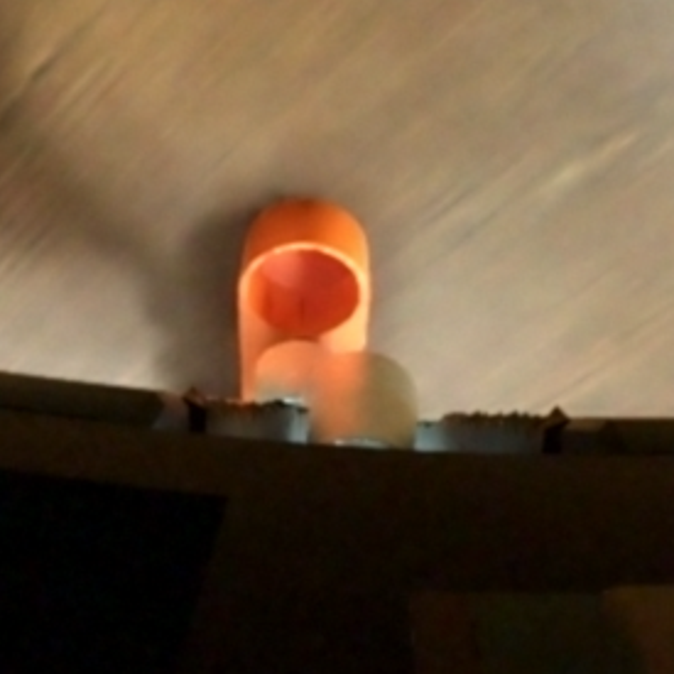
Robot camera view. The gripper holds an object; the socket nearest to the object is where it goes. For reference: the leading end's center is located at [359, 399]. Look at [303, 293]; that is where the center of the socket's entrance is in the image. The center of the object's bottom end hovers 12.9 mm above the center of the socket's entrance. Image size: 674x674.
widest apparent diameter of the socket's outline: 112 px
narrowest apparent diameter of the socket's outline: 86 px
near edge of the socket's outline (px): [303, 248]
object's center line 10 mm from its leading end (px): [359, 439]
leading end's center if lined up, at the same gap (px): [300, 355]
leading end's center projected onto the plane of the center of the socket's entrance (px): [358, 336]
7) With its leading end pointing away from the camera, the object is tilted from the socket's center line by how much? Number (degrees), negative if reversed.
14
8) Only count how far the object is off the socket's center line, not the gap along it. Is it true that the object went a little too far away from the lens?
Yes
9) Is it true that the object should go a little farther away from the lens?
No
